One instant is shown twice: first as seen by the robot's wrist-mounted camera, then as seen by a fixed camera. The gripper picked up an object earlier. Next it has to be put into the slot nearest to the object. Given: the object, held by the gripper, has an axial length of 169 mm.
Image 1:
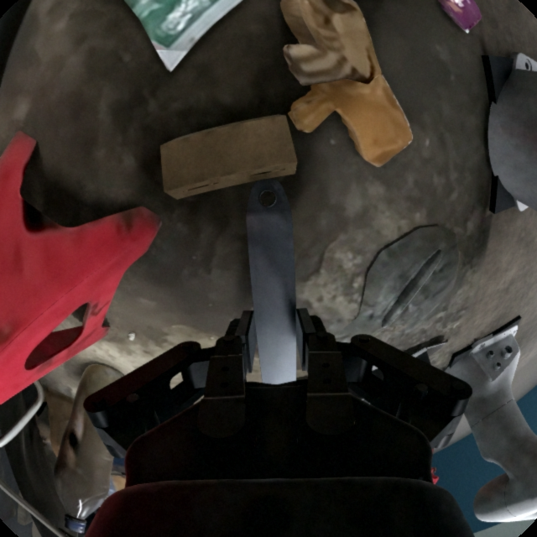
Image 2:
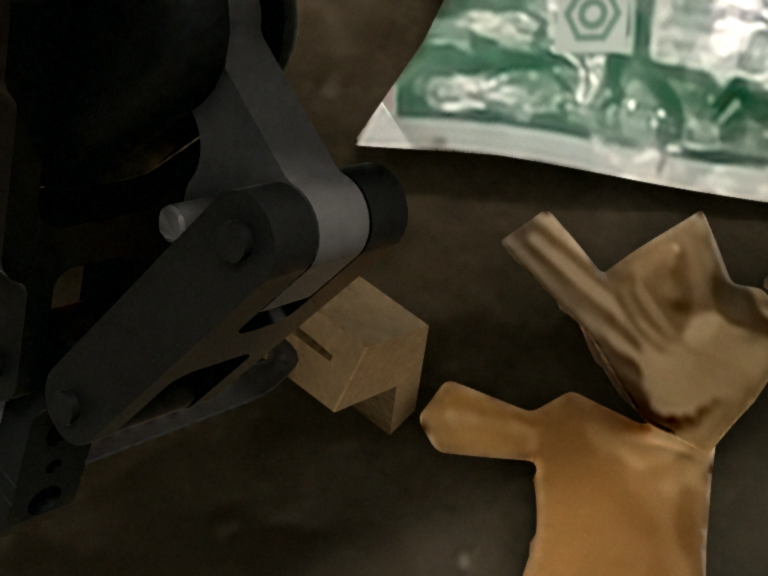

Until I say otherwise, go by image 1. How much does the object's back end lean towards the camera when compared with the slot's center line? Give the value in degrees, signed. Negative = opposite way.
-10
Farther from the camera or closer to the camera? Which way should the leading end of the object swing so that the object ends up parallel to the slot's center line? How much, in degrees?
farther, 10°
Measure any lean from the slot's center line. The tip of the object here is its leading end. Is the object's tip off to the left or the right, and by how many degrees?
The right, 7°
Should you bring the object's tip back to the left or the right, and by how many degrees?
The left, 7°
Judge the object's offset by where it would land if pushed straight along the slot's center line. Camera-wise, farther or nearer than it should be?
Farther
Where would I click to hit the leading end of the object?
(266, 178)
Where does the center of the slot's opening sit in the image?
(265, 172)
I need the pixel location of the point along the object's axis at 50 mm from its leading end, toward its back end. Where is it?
(272, 266)
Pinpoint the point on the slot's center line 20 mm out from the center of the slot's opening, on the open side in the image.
(271, 206)
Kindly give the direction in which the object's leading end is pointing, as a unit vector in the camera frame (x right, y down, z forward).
[-0.07, -0.98, -0.20]
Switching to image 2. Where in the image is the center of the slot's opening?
(295, 330)
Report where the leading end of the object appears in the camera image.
(284, 339)
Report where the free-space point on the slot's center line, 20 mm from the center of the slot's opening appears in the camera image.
(245, 345)
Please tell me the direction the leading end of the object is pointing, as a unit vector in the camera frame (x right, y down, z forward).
[0.64, -0.21, 0.74]
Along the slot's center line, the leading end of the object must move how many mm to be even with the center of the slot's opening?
3 mm
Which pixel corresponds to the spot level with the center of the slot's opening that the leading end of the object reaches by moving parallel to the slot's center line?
(292, 337)
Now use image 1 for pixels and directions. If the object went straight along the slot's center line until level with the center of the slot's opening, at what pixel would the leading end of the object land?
(265, 173)
